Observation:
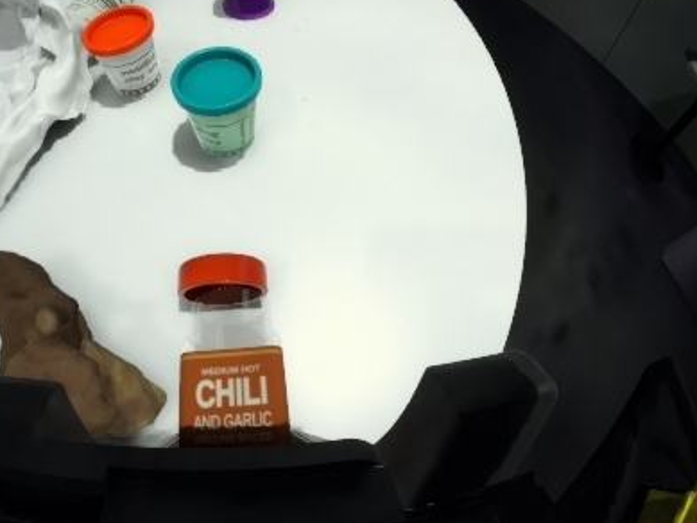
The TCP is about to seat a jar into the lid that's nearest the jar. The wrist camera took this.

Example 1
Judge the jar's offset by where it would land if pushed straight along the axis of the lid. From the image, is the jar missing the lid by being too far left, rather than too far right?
No
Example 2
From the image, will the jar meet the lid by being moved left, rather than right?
Yes
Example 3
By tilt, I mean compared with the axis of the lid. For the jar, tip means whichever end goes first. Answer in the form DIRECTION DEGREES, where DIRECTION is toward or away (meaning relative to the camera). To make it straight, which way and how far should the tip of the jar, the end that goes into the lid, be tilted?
toward 17
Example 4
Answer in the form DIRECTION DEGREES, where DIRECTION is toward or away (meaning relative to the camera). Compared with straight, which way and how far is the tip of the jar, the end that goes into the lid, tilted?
away 17
